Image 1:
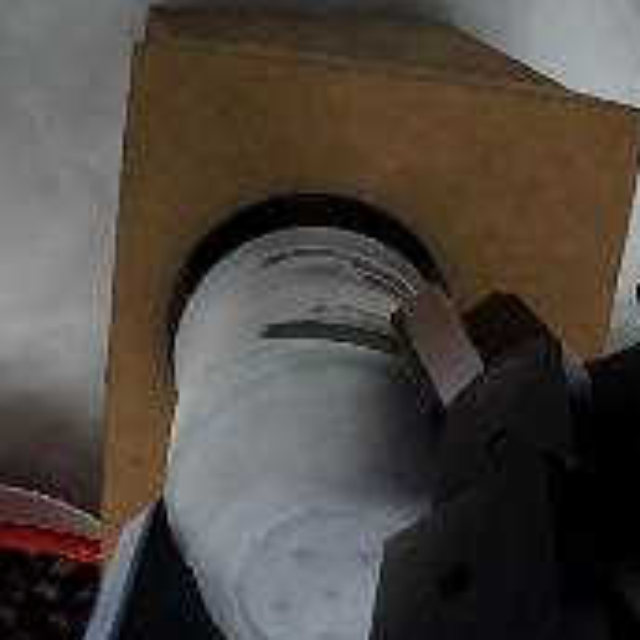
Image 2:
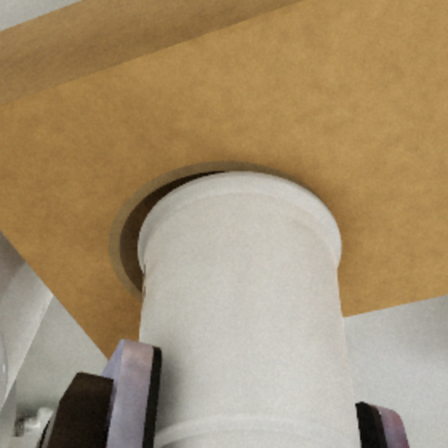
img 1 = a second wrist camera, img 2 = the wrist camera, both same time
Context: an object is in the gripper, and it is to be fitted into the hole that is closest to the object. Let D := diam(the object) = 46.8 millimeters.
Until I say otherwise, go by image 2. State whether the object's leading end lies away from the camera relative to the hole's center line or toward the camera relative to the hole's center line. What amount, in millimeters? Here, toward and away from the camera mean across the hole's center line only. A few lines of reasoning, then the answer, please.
Image 2: leading end at (238, 250), hole at (223, 254)
Image 1: leading end at (313, 361), hole at (310, 337)
Let g be the gap along the axis, d the offset away from image 2's camera, and s the offset to the right in image 2
s ≈ 3.6 mm
In image 2 it looks -1.0 mm out along the axis: 0.71 g + 0.71 d - 0.01 s = -1.0
In image 1 it looks 0.3 mm across the axis (right is positive): -0.91 d - 0.43 s = 0.3
Solving: g = 0.7 mm, d = -2.0 mm
=> Toward, 2.0 mm

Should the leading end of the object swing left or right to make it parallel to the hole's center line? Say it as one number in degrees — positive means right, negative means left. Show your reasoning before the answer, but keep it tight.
Leading end at (238, 250)
30 mm back along its center line: (241, 359)
If it were straight, that would be at (245, 359)
The difference has a component of 4.0 px left
At about 5.19 px/mm, that's 4.0 / 5.19 = 0.8 mm
Its tail end leans asin(0.8 / 30) = 2° that way, so its leading end points right
=> -2
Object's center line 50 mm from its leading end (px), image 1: (323, 494)
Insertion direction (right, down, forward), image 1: [-0.06, -0.25, 0.97]
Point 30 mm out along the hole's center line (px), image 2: (227, 362)
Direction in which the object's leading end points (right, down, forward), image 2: [0.01, -0.66, 0.75]
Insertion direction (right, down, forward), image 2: [-0.01, -0.66, 0.75]
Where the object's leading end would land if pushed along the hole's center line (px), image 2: (238, 248)
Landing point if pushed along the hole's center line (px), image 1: (313, 360)
